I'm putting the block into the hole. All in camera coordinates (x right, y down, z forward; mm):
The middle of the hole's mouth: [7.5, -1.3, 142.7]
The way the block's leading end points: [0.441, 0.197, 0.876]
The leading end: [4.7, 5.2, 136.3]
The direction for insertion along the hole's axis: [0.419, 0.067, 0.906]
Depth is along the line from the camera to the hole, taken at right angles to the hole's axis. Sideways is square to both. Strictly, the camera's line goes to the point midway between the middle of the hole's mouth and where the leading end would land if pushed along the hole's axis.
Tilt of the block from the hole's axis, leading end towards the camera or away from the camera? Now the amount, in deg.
3 degrees towards

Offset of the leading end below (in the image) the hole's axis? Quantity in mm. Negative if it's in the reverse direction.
7

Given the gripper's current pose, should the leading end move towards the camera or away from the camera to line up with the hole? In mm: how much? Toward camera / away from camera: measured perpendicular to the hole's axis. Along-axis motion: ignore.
1 mm away

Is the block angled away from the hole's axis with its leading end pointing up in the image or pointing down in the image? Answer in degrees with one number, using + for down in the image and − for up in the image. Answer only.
7
